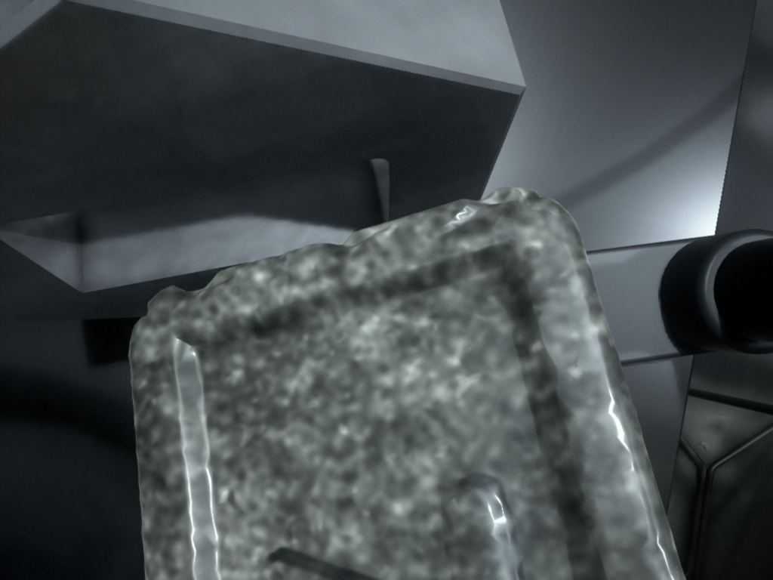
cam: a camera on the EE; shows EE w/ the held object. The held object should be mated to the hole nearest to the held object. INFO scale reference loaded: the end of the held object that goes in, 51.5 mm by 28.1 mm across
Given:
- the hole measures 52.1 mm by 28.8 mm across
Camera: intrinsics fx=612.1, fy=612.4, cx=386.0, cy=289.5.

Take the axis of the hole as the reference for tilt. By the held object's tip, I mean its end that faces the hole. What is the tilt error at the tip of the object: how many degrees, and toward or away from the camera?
2° away from the camera
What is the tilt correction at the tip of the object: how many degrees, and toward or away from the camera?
2° toward the camera
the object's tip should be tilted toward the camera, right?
yes
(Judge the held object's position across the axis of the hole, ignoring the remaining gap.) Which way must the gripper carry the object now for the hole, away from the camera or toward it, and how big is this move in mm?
Away from the camera, 12.5 mm.
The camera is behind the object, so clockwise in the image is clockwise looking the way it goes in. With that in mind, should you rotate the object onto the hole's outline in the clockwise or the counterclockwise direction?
Rotate it in the clockwise direction.
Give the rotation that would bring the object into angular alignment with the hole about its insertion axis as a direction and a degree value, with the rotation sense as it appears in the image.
clockwise 17 deg
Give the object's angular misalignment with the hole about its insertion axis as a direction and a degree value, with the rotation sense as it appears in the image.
anticlockwise 17 deg
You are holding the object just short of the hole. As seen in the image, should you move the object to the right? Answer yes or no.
No
